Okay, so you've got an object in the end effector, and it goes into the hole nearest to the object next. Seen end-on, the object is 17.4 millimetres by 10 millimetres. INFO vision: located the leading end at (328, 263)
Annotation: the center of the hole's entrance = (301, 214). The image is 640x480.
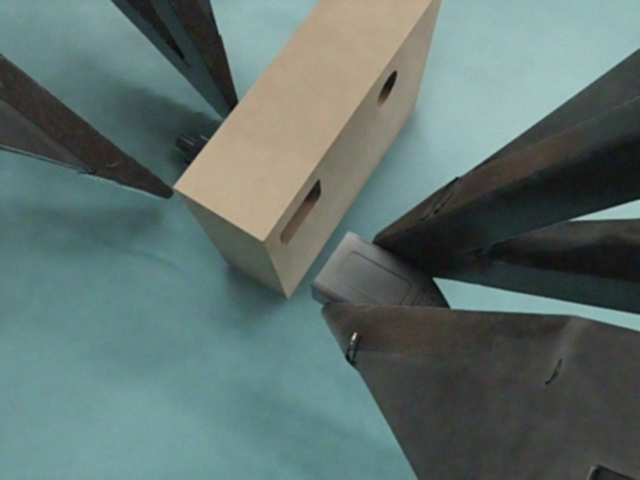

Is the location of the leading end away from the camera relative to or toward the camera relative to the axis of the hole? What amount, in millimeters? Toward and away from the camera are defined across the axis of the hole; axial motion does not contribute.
Toward, 9.4 mm
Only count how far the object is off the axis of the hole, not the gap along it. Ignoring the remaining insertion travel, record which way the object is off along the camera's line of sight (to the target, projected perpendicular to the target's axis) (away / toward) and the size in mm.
Toward, 9.4 mm
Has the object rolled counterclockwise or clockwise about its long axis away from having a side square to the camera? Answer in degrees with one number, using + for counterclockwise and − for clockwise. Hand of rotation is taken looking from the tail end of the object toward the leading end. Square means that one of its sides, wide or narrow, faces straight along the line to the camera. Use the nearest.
-20
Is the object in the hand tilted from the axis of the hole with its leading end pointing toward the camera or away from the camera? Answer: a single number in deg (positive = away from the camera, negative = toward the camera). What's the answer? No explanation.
4
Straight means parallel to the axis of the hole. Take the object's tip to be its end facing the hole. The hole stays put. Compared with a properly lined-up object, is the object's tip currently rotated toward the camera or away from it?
The tip is rotated 4° away from the camera.
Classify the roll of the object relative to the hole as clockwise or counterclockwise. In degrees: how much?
Clockwise, 7 degrees
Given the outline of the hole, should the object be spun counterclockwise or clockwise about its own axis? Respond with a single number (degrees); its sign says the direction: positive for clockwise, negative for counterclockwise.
-7
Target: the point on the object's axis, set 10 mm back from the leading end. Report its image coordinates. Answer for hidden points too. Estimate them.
(363, 284)
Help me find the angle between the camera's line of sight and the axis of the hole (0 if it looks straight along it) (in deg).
75 degrees
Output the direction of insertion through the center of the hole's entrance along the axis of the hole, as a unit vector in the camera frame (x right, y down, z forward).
[-0.84, -0.50, 0.20]
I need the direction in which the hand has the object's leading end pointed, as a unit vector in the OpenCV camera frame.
[-0.84, -0.47, 0.27]
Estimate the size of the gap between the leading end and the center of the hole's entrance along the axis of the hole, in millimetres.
14.7 mm
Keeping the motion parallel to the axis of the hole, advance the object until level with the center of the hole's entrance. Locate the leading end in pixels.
(278, 233)
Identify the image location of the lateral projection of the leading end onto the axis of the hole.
(348, 241)
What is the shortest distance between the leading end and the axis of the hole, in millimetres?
11.9 mm
